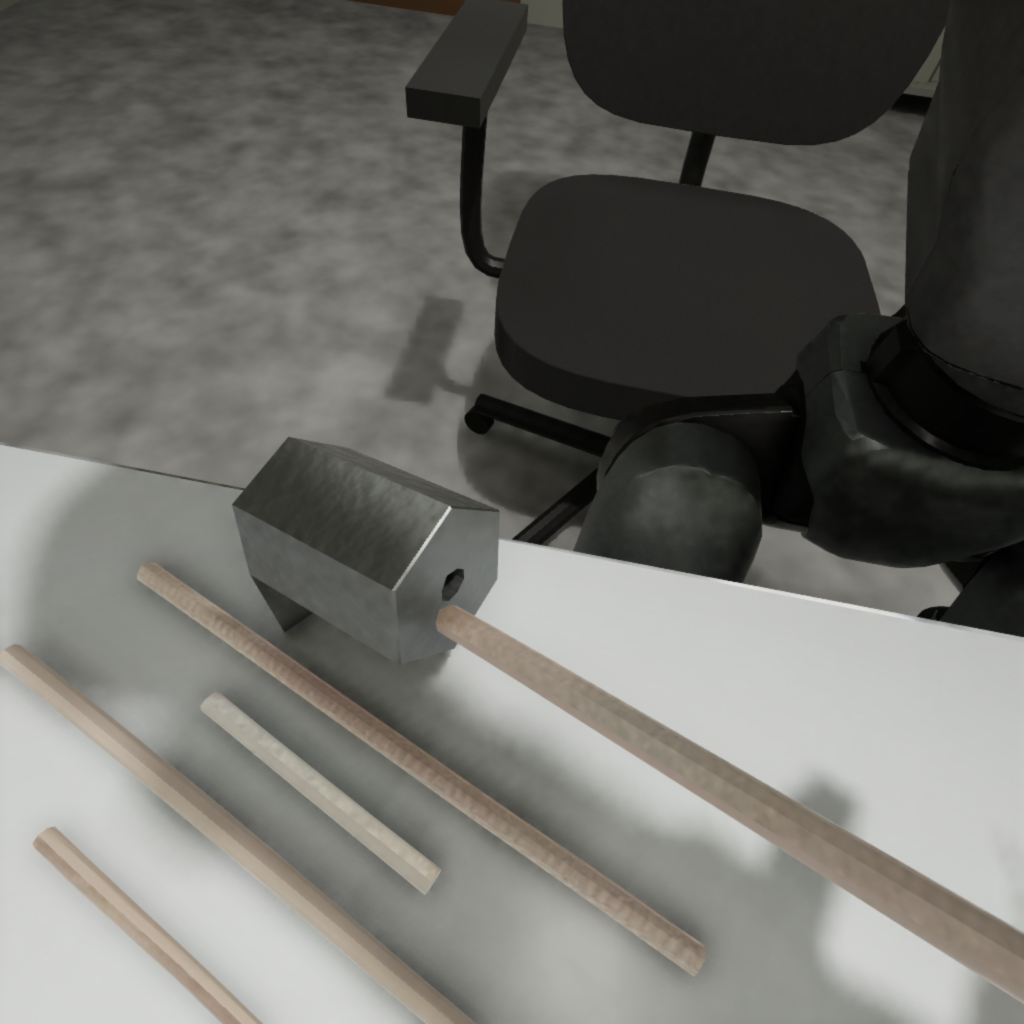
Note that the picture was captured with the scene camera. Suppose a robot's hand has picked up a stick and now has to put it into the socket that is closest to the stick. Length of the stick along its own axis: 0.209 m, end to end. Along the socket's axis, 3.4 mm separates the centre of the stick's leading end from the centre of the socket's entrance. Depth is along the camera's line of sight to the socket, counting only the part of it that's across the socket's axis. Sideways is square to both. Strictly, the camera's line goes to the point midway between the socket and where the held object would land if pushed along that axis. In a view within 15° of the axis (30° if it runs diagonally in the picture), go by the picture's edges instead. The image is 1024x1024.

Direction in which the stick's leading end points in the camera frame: [-0.71, -0.27, 0.65]
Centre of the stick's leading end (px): (446, 618)
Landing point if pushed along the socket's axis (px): (434, 611)
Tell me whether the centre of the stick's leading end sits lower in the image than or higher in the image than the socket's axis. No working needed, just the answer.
Lower
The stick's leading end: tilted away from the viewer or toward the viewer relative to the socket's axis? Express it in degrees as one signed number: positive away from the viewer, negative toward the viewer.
14
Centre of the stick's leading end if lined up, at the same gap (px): (464, 590)
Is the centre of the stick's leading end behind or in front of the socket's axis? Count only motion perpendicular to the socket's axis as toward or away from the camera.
In front
